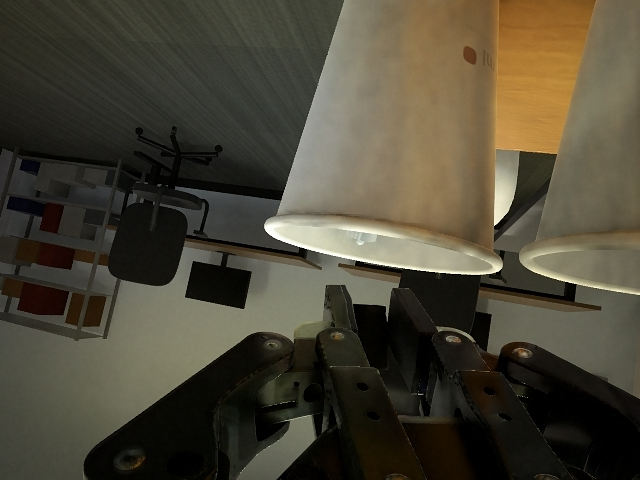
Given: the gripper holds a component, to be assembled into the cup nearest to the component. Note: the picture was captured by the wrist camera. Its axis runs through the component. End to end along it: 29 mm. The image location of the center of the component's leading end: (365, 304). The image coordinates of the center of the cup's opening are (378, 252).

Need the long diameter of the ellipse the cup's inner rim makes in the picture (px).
224
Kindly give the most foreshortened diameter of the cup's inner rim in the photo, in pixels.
28
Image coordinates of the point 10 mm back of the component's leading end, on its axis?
(364, 331)
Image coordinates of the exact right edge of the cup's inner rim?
(491, 272)
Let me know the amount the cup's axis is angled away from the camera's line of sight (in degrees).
83
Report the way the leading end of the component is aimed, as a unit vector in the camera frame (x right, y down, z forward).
[0.05, -0.99, 0.16]
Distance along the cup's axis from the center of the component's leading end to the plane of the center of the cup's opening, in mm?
20 mm
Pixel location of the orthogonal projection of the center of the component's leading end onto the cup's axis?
(369, 305)
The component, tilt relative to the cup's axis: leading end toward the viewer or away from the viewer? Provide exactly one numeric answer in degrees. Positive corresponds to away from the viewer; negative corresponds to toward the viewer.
1
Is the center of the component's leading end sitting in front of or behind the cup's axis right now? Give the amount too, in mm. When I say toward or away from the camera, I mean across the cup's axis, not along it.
Hard to tell from this view: somewhere between 7 mm in front and 7 mm behind. I'd look again from closer, or from another side.
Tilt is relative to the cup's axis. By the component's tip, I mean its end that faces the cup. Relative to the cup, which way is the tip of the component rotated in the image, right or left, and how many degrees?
Left, 8 degrees
